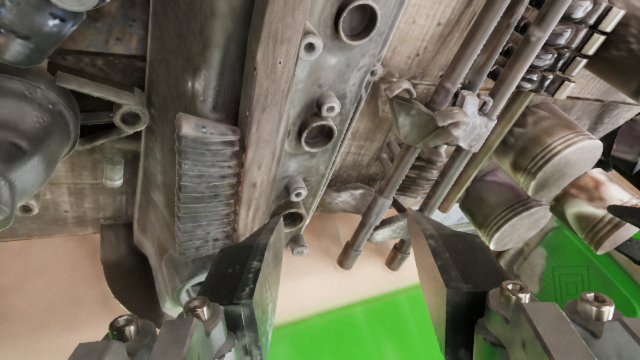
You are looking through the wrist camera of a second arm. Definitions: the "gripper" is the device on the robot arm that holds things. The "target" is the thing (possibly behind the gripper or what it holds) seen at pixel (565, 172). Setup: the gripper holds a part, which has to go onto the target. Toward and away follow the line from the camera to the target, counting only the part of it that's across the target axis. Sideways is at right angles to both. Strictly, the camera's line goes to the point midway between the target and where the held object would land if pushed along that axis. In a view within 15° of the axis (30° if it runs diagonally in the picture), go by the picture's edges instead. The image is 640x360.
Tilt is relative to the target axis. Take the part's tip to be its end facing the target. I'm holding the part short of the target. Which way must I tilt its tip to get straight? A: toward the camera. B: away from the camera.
B
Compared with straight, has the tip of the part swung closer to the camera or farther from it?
closer
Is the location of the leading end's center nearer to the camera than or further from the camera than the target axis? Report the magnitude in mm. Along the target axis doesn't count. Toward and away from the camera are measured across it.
Unclear from this view: somewhere between 8.0 mm nearer and 3.0 mm further. I'd look again from closer, or from another side.
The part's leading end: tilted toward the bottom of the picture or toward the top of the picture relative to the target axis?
Down
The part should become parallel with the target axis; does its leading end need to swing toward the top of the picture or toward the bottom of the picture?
Up
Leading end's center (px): [574, 191]
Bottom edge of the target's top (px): [531, 198]
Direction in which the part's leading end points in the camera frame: [-0.42, -0.66, 0.62]
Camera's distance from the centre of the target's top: 43.9 cm
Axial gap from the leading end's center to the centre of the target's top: 20.4 mm
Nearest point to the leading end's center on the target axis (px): [582, 187]
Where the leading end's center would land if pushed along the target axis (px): [558, 175]
